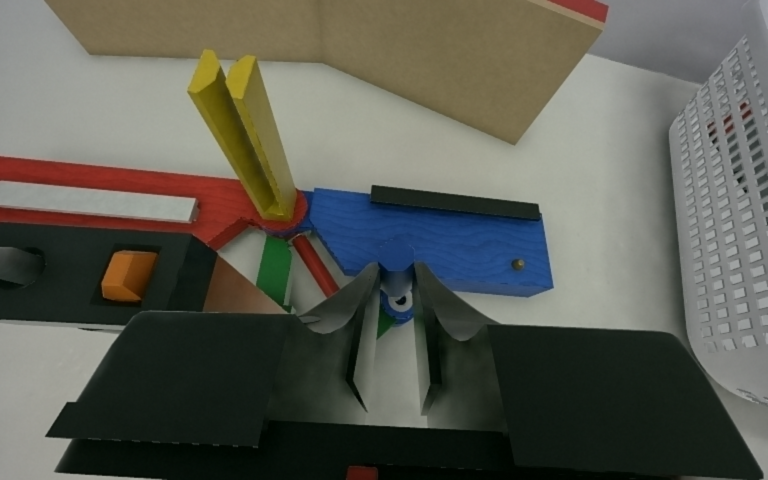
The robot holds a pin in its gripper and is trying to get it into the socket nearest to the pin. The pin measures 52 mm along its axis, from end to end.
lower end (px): (396, 298)
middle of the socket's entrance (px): (400, 298)
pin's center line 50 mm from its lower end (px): (396, 257)
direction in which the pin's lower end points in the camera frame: [0.03, 0.54, 0.84]
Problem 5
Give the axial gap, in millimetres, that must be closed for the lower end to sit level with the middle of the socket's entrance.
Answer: Unclear from nearly end-on: roughly 1 to 22 mm. A look from the side would help.
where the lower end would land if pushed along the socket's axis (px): (393, 302)
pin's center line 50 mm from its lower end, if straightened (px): (413, 276)
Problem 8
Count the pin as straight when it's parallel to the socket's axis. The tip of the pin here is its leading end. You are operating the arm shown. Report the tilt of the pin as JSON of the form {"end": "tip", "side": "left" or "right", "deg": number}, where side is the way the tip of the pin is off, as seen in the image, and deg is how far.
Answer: {"end": "tip", "side": "right", "deg": 8}
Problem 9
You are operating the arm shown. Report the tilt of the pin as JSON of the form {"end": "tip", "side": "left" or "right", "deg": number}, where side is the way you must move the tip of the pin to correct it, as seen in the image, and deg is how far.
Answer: {"end": "tip", "side": "left", "deg": 8}
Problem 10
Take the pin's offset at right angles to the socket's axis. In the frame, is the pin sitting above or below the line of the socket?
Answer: Below
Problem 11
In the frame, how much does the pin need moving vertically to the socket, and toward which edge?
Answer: 2.4 mm, toward the top edge
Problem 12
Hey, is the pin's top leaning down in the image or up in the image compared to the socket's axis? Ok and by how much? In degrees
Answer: up, 10°
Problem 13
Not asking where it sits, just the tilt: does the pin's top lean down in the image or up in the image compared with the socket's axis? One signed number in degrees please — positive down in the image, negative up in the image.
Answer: -10
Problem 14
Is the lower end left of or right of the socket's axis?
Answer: left
